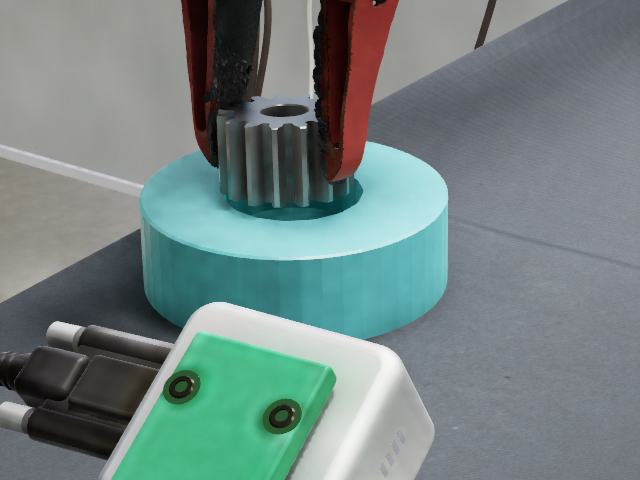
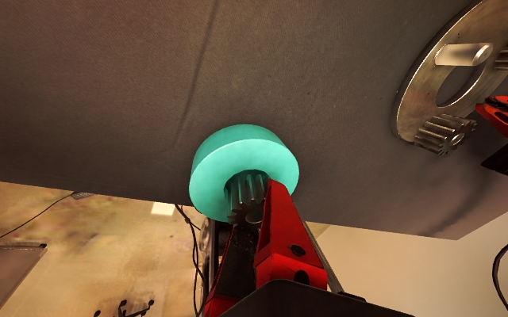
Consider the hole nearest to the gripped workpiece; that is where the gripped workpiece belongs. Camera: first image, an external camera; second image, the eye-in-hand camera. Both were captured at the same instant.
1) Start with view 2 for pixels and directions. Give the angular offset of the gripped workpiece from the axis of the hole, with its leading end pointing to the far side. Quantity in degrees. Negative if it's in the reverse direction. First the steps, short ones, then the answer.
If it were straight, the gripped workpiece would be seen about 48° from end-on
It's seen about 49° from end-on
Its tail end leans 49 - 48 = 1° to the far side, so its leading end points to the near side
=> -1
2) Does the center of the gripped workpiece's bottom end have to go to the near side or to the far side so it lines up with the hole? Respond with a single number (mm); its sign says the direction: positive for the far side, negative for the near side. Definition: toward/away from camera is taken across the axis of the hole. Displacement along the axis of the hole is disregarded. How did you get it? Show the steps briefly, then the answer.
View 2: leading end at (251, 191), hole at (248, 188)
View 1: leading end at (287, 188), hole at (293, 192)
Let g be the gap along the axis, d the offset away from view 2's camera, and s the offset to the right in view 2
s ≈ 2.2 mm
In view 2 it looks 3.2 mm out along the axis: 0.73 g + 0.69 d - 0.01 s = 3.2
In view 1 it looks -2.0 mm across the axis (right is positive): -1.0 d + 0.04 s = -2.0
Solving: g = 2.4 mm, d = 2.1 mm
=> -2.1
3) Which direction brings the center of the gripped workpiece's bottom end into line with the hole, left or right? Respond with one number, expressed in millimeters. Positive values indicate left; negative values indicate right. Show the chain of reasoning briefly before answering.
Leading end at (251, 191), hole at (248, 188)
Gap along the axis ≈ 2.4 mm
Pushed straight in, it lands at (251, 189)
Its miss has a component of 2.5 px right
Scale that way ≈ 1.12 px/mm
Offset = 2.5 / 1.12 = 2.2 mm
=> +2.2
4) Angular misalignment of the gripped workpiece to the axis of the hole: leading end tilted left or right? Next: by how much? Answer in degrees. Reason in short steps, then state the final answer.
Leading end at (251, 191)
20 mm back along its center line: (254, 211)
If it were straight, that would be at (257, 210)
The difference has a component of 3.0 px left
At about 1.29 px/mm, that's 3.0 / 1.29 = 2.3 mm
Its tail end leans asin(2.3 / 20) = 7° that way, so its leading end points right
=> Right, 7°
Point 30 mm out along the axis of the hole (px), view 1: (291, 103)
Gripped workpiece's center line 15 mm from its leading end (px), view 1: (285, 142)
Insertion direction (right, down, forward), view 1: [0.02, 0.91, 0.42]
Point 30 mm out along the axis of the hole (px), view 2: (257, 218)
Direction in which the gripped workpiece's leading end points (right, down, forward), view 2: [-0.13, -0.58, 0.81]
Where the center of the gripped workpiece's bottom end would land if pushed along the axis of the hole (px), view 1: (287, 195)
